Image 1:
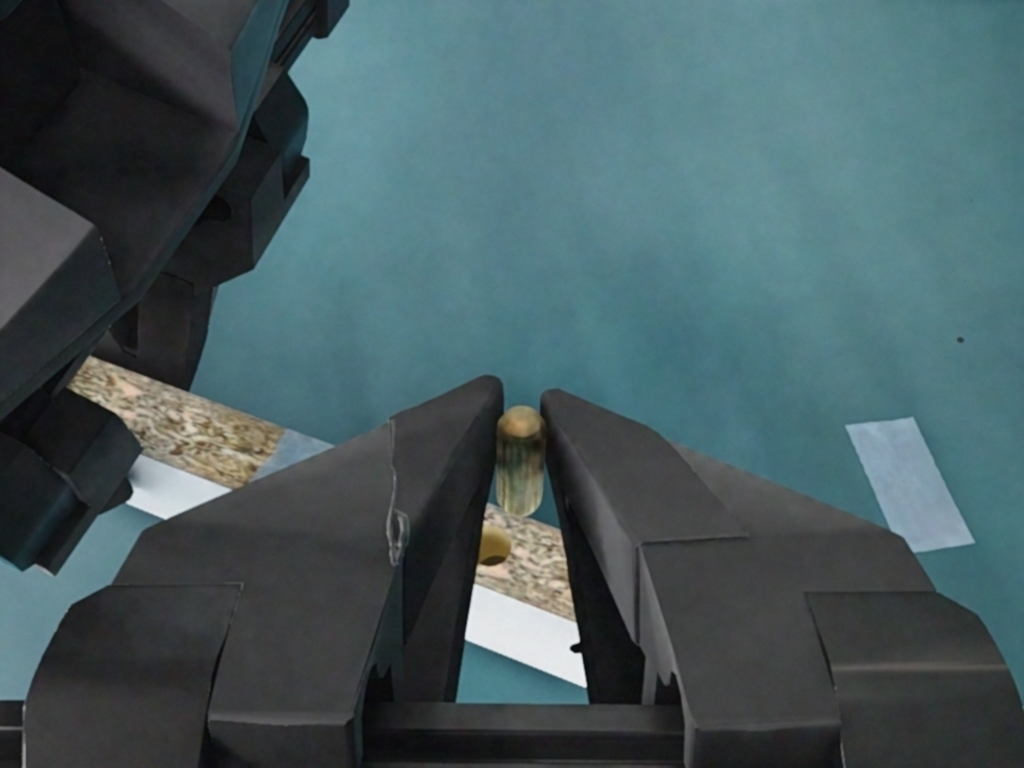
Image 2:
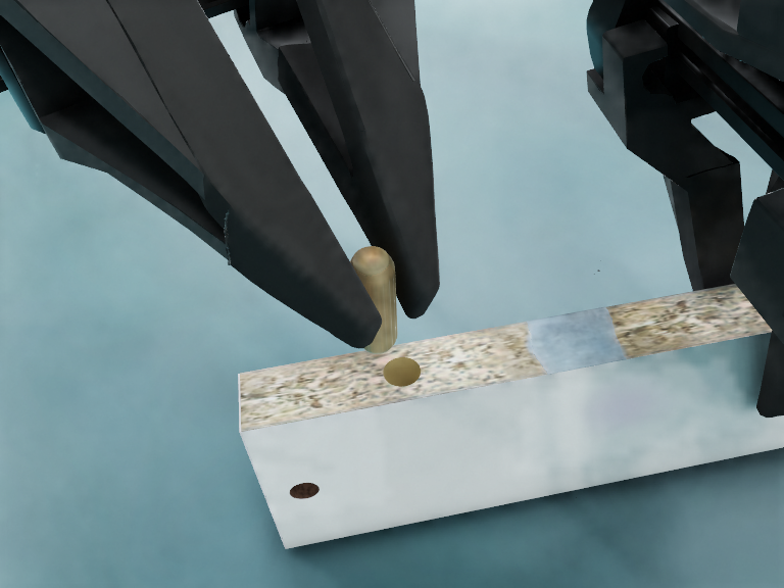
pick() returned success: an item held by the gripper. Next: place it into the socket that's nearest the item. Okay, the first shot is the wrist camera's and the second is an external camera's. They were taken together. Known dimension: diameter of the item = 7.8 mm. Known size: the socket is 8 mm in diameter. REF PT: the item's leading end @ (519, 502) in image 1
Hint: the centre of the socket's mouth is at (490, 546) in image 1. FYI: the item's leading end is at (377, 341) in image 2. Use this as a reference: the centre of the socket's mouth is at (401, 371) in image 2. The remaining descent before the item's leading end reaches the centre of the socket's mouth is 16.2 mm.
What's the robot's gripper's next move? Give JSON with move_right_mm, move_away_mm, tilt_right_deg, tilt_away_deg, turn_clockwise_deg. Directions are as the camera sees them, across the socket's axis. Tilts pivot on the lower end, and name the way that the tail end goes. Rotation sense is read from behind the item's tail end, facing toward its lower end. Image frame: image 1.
{"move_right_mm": -6.6, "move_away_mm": -1.1, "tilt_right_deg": -6, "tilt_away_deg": -8, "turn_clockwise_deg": 0}
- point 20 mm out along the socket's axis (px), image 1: (480, 507)
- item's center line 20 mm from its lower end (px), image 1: (521, 437)
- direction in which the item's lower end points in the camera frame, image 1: [-0.01, 0.60, 0.80]
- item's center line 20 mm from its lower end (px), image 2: (372, 278)
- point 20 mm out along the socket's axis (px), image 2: (397, 306)
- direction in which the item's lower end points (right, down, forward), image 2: [0.03, 0.59, 0.81]
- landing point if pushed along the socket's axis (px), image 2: (382, 392)
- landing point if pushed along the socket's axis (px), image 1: (523, 533)
